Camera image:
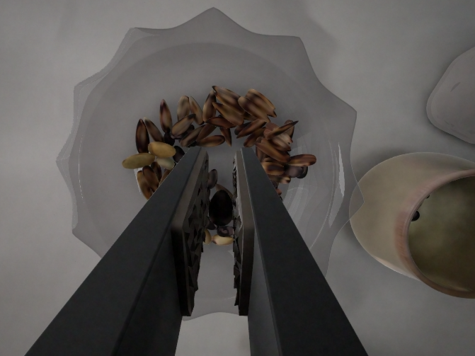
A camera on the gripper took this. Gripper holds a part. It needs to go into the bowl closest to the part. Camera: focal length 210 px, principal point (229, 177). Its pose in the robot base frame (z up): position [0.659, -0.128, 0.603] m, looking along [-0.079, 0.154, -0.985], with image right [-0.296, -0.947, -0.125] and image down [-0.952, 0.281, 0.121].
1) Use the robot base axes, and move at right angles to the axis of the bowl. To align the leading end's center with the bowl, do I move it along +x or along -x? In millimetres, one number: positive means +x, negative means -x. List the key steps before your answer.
Move right ≈ -20.4 mm, along [-0.30, -0.95, 0.00]
Move toward the bottom of the picture ≈ -6.4 mm, along [-0.95, 0.30, 0.00]
x: -20.4 × -0.3 + -6.4 × -0.95 = 12.2 mm
Final answer: 12.2

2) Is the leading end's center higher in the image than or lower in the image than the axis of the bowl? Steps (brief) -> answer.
Leading end at (221, 207), bowl at (196, 180)
Gap along the axis ≈ 35.4 mm
Pushed straight in, it lands at (231, 191)
Its miss has a component of 10.8 px toward the bottom of the picture
Scale that way ≈ 1.7 px/mm
Offset = 10.8 / 1.7 = 6.4 mm
Final answer: lower

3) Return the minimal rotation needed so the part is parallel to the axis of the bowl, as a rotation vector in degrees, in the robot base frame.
[-17, -16, 0]

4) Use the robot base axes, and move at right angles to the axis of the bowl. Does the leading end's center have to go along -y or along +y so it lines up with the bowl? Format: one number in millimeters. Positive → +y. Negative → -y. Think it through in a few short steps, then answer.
Move right ≈ -20.4 mm, along [-0.30, -0.95, 0.00]
Move toward the bottom of the picture ≈ -6.4 mm, along [-0.95, 0.30, 0.00]
y: -20.4 × -0.95 + -6.4 × 0.3 = 17.5 mm
Final answer: 17.5

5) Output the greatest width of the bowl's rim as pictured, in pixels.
263 px

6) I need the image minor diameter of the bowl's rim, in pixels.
252 px

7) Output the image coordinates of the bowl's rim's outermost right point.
(334, 182)

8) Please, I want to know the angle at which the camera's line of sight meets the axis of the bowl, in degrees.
18°

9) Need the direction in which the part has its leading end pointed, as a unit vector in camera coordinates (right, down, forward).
[-0.07, 0.23, 0.97]

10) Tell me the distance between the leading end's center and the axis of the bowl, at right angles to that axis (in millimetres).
21.4 mm

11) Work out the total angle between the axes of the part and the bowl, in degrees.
23°
